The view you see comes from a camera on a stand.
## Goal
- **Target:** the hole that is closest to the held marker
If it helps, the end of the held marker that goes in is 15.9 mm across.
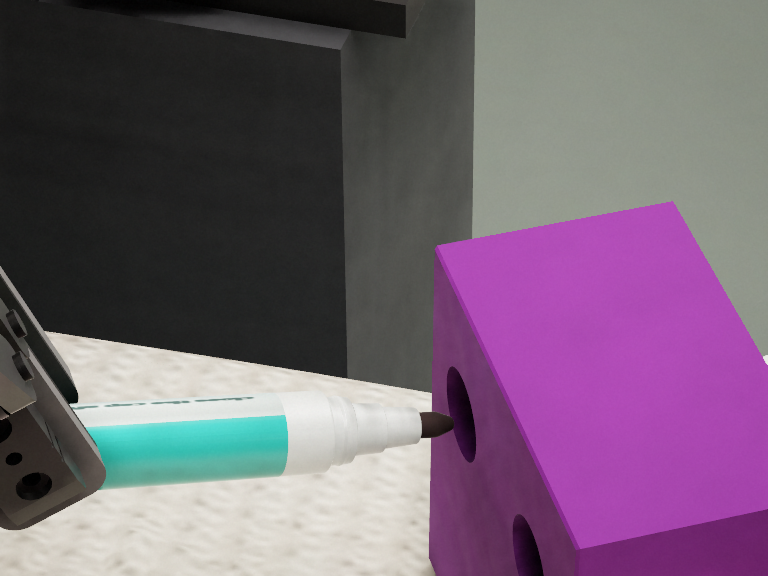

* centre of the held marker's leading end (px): [453, 423]
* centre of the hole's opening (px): [461, 414]
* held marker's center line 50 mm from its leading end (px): [204, 439]
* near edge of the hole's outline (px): [472, 412]
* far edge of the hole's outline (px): [450, 416]
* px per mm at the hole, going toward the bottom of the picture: 5.2
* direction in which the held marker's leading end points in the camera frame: [0.94, -0.04, 0.34]
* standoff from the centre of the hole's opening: 1.7 mm
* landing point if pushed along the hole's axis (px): [461, 421]
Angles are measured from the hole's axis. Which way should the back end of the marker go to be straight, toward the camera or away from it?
Away from the camera, by 8°.
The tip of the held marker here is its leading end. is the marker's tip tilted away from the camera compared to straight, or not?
yes
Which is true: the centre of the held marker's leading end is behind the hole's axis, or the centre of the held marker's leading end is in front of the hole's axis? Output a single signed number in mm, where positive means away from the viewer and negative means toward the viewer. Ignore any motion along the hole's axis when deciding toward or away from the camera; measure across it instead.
+1.1
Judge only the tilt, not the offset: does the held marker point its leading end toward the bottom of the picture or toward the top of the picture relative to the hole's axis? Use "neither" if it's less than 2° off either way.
down
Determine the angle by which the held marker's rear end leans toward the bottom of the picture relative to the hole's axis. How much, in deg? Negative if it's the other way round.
-7
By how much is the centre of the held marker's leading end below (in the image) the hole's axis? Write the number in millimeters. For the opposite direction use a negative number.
+1.3
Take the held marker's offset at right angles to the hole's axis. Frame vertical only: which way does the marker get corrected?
Toward the top
